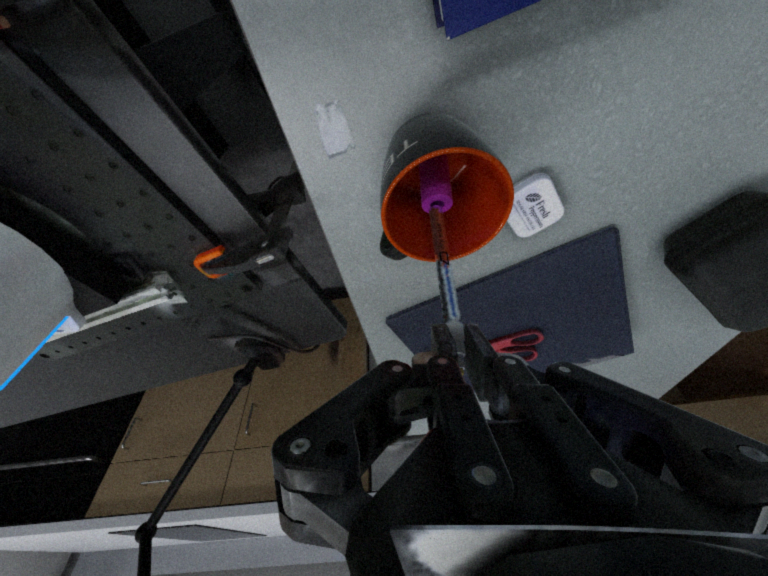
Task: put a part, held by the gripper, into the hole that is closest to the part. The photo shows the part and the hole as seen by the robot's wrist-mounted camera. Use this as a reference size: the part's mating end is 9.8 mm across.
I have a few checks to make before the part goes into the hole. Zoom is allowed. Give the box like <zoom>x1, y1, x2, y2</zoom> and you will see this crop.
<zoom>380, 160, 480, 260</zoom>
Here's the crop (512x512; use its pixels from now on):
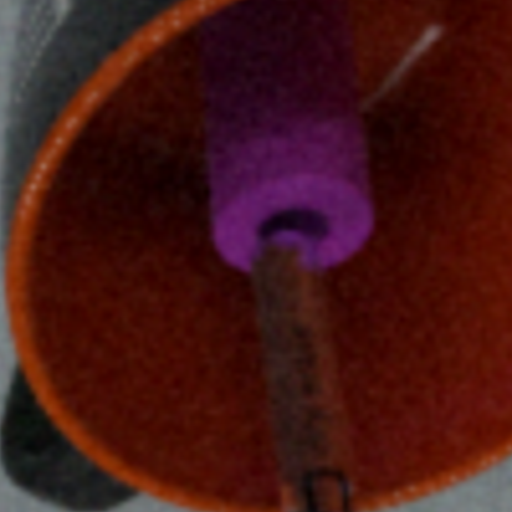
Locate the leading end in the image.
(283, 254)
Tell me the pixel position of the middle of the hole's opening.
(293, 230)
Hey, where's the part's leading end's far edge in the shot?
(286, 280)
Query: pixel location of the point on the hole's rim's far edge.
(294, 251)
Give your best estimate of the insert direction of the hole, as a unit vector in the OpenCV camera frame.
[-0.01, -0.93, 0.37]
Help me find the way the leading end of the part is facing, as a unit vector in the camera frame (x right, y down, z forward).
[0.00, -0.81, 0.59]
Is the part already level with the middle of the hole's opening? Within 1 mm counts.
No
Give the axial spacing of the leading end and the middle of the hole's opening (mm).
6 mm
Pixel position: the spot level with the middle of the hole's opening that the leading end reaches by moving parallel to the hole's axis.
(280, 222)
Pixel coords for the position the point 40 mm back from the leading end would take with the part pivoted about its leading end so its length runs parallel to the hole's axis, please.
(306, 500)
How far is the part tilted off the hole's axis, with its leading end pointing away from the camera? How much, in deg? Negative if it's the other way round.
14
